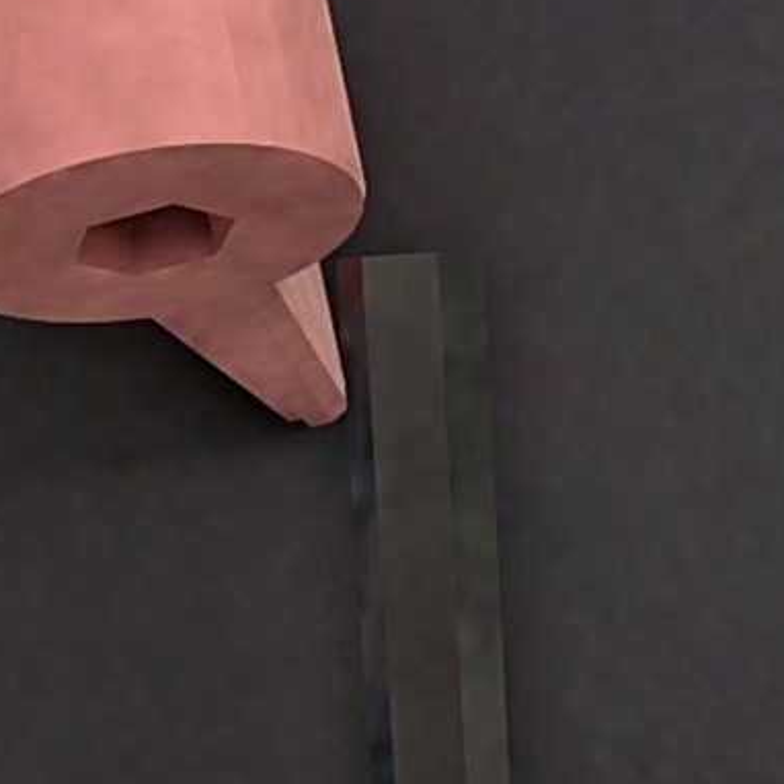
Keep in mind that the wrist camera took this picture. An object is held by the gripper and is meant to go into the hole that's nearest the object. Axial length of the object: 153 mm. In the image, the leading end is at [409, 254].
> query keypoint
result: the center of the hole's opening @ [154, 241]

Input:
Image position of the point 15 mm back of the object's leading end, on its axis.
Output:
[430, 648]

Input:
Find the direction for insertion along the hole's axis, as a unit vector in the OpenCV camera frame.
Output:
[-0.20, -0.97, 0.11]

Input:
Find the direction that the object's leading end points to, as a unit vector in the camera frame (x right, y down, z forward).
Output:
[-0.06, -0.97, -0.23]

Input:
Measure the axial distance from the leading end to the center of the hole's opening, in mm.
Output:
3.2 mm

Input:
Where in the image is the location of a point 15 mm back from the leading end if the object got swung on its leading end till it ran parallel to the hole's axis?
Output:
[491, 643]

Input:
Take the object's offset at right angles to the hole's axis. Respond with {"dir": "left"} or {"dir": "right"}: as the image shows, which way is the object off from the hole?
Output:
{"dir": "right"}

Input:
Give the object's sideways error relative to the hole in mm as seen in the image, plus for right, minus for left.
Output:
+9.4 mm

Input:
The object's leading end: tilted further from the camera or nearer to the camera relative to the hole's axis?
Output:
nearer

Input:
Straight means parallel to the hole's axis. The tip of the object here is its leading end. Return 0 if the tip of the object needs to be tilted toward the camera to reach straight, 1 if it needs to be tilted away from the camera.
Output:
1

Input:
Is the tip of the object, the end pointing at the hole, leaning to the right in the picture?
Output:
Yes

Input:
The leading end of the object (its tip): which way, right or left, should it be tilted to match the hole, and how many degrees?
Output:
Left, 8°

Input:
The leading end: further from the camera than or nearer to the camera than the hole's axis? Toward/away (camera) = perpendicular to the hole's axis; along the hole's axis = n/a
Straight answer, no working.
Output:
nearer

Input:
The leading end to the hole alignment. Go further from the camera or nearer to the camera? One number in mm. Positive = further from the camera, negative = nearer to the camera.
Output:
2.0

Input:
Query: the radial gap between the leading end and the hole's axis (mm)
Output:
9.6 mm
